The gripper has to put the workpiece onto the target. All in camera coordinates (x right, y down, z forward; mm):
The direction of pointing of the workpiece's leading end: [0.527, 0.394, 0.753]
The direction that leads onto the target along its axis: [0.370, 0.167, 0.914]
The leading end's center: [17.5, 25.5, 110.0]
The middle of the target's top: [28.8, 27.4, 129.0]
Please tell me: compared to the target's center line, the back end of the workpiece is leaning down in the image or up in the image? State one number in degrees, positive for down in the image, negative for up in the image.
-14.6
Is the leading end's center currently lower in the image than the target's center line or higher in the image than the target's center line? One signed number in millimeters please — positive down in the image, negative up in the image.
2
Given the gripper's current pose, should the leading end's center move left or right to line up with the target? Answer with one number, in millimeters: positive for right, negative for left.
3
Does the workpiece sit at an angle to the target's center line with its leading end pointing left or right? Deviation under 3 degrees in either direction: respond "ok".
Right
